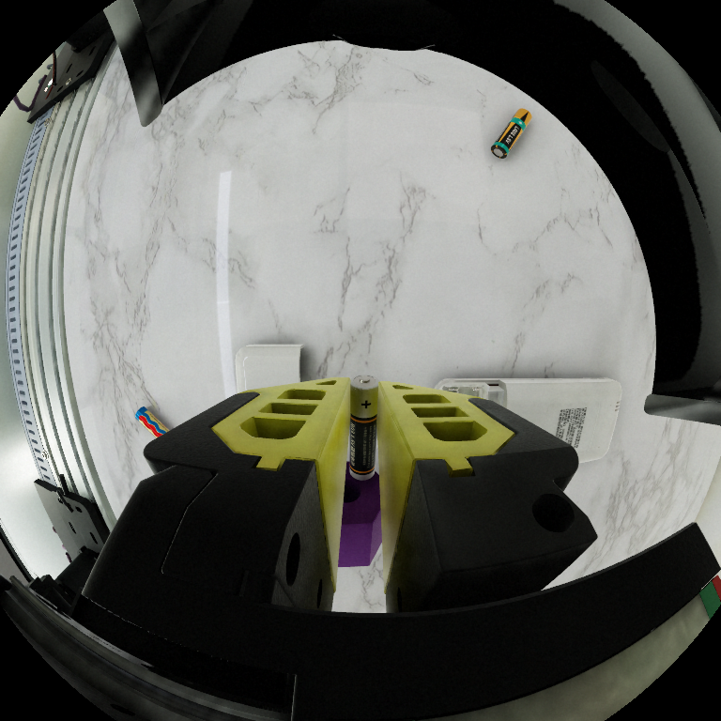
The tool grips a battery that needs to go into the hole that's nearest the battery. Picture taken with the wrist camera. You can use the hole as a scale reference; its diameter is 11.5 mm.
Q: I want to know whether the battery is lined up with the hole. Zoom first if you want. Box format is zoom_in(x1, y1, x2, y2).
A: zoom_in(310, 390, 450, 530)
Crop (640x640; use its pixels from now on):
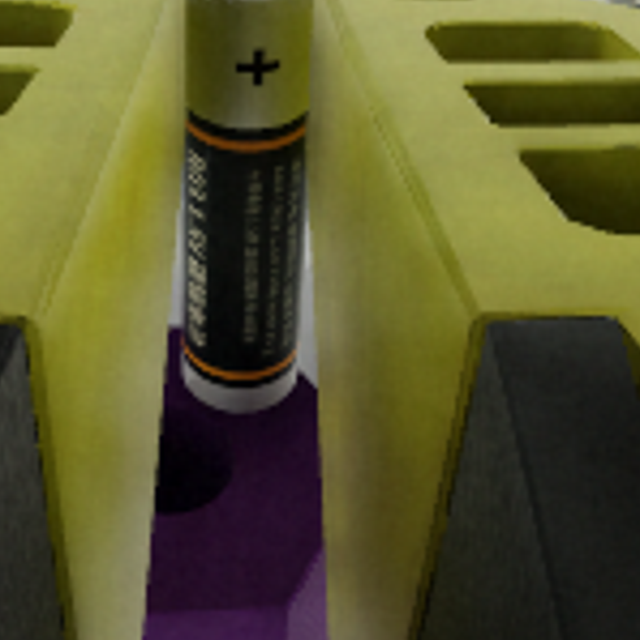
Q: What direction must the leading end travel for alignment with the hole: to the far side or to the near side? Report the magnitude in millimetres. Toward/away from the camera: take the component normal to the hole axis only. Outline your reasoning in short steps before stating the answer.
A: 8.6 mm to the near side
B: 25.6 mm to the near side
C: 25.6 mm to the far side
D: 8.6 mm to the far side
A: Leading end at (239, 375), hole at (168, 459)
Gap along the axis ≈ 0.8 mm
Pushed straight in, it lands at (239, 380)
Its miss has a component of 77.6 px to the far side
Scale that way ≈ 9.02 px/mm
Offset = 77.6 / 9.02 = 8.6 mm
=> A
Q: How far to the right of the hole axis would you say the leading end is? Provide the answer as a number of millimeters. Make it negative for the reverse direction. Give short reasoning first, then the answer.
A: Leading end at (239, 375), hole at (168, 459)
Gap along the axis ≈ 0.8 mm
Pushed straight in, it lands at (239, 380)
Its miss has a component of 73.3 px right
Scale that way ≈ 11.43 px/mm
Offset = 73.3 / 11.43 = 6.4 mm
=> 6.4
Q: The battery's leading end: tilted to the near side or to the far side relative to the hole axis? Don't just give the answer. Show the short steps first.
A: Leading end at (239, 375)
30 mm back along its center line: (247, 112)
If it were straight, that would be at (242, 134)
The difference has a component of 23.7 px to the far side
At about 8.82 px/mm, that's 23.7 / 8.82 = 2.7 mm
Its rear end leans asin(2.7 / 30) = 5° that way, so its leading end points to the near side
=> near side
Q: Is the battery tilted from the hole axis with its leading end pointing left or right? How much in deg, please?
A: left, 1°
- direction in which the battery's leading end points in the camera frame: [-0.02, 0.90, 0.44]
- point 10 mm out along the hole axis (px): (164, 392)
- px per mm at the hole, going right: 11.7
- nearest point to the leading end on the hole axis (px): (167, 454)
